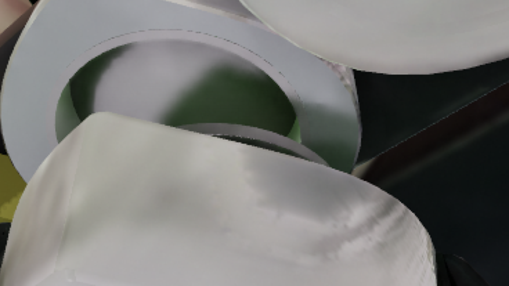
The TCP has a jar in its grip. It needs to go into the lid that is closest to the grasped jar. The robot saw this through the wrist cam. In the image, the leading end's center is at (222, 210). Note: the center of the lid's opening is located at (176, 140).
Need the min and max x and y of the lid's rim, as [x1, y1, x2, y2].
[54, 40, 300, 224]

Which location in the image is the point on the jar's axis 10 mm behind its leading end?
(217, 272)

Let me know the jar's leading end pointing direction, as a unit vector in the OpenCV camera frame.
[0.08, -0.63, 0.77]

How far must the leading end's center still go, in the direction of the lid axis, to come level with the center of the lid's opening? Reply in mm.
12.3 mm

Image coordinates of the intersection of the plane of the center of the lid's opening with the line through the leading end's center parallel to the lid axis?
(226, 150)

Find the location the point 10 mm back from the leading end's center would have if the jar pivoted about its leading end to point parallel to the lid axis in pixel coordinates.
(217, 268)

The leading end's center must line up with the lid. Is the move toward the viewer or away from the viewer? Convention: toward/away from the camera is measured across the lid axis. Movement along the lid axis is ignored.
toward

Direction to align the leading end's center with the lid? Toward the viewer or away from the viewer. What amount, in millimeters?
toward, 0.9 mm

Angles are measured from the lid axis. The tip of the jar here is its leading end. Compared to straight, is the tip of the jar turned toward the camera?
Yes

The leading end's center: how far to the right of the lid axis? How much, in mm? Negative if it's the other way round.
7.9

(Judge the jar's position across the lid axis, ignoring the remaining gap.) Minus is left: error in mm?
7.9 mm
